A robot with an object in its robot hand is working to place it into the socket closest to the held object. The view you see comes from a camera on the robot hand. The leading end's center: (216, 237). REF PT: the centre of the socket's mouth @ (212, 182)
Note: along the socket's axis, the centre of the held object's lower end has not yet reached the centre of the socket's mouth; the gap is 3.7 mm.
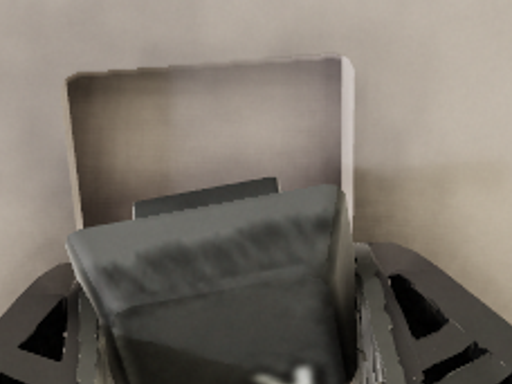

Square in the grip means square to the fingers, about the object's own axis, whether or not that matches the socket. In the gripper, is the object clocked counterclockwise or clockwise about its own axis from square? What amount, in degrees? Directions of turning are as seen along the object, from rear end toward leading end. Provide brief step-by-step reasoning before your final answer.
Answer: Across its leading end, its midline runs from (145, 250) to (287, 224)
Square in the fingers, that would run from (144, 244) to (288, 231)
So it's rolled about 8° counterclockwise
Answer: Counterclockwise, 8°

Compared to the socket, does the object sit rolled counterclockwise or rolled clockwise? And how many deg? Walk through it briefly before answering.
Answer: Across its leading end, its midline runs from (145, 250) to (287, 224)
Matched to the socket, that would run from (144, 244) to (288, 231)
So it's rolled about 8° counterclockwise
Answer: Counterclockwise, 8°

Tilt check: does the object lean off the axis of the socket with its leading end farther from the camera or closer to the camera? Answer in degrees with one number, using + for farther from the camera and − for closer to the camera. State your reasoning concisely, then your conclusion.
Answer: If it were straight, the object would be seen about 39° from end-on
It's seen about 48° from end-on
Its rear end leans 48 - 39 = 9° farther from the camera, so its leading end points closer to the camera
Answer: -9

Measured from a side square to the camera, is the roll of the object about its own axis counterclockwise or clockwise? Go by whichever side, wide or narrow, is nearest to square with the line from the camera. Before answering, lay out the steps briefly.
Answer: Across its leading end, its midline runs from (145, 250) to (287, 224)
Square to the camera, that would run from (144, 247) to (288, 228)
So it's rolled about 5° counterclockwise
Answer: Counterclockwise

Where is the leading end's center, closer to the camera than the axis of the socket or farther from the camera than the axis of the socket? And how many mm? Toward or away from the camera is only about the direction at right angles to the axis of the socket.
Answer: Farther, 2.0 mm

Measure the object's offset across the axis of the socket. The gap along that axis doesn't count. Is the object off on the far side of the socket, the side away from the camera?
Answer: Yes

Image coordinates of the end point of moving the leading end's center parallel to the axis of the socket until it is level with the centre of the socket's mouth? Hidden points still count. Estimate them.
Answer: (213, 205)

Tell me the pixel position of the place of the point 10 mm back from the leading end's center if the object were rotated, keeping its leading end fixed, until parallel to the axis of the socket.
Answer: (226, 335)

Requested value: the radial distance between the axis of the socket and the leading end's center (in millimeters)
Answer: 2.0 mm
